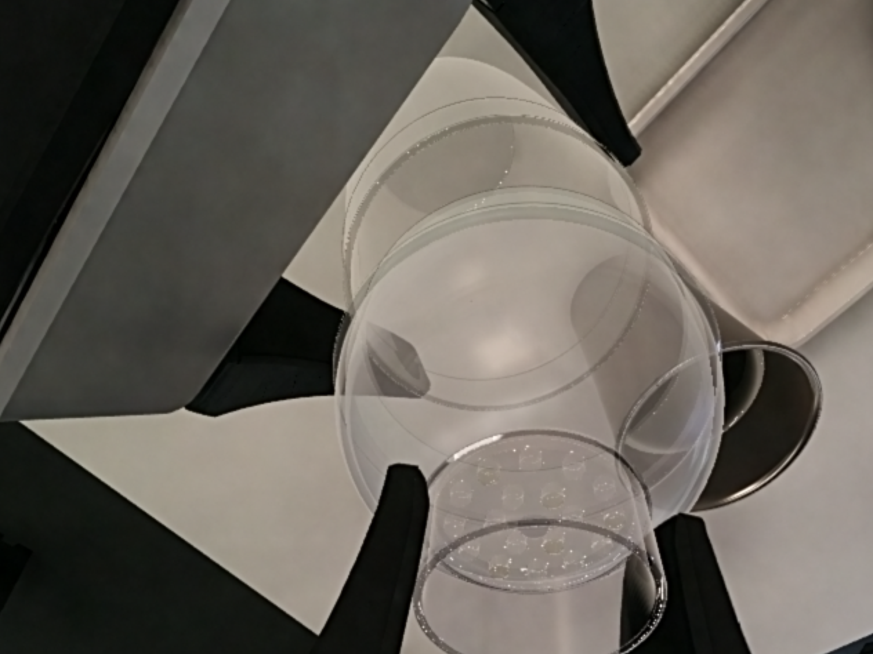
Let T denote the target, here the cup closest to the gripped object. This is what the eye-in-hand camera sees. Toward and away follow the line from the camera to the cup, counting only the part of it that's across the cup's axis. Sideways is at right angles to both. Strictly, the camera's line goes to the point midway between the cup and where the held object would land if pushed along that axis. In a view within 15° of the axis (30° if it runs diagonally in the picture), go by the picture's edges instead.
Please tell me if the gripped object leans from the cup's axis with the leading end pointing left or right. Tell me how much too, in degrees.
10 degrees right

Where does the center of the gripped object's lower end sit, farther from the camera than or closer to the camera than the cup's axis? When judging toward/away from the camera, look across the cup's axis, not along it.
Farther
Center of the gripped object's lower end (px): [524, 349]
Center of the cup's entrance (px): [503, 284]
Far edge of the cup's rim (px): [549, 393]
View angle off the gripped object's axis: 32 degrees
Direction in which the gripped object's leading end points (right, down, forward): [0.00, -0.61, 0.79]
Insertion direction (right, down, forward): [-0.18, -0.59, 0.79]
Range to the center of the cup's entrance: 17.9 cm
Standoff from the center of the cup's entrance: 25 mm
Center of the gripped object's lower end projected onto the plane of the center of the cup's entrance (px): [505, 304]
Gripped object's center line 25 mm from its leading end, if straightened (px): [548, 407]
